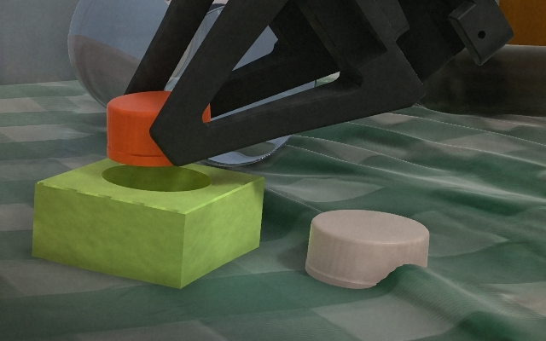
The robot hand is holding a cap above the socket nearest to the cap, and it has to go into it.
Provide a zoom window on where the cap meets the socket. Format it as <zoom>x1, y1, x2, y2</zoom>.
<zoom>70, 50, 260, 240</zoom>
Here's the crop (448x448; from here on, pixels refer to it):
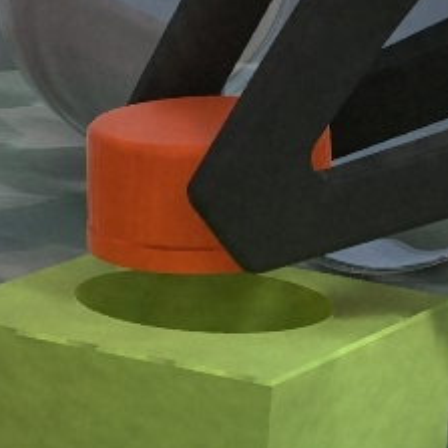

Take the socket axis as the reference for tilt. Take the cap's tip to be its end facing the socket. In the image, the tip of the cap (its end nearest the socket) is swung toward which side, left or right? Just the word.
right

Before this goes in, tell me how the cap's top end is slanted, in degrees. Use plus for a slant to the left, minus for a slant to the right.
+5.6°

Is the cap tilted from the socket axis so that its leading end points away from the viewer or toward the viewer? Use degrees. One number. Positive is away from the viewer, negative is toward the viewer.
1.9

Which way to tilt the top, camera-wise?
Away from the camera.
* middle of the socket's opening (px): (204, 299)
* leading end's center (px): (212, 240)
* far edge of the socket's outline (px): (207, 269)
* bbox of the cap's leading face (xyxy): [87, 209, 335, 273]
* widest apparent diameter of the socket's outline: 260 px
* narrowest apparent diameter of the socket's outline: 63 px
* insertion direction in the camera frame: [-0.08, 0.97, 0.23]
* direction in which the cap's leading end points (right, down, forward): [0.01, 0.96, 0.27]
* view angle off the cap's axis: 75.1°
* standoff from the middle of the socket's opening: 8 mm
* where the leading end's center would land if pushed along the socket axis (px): (208, 299)
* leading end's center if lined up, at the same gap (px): (208, 240)
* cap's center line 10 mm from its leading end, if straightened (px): (217, 167)
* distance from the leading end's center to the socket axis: 0 mm
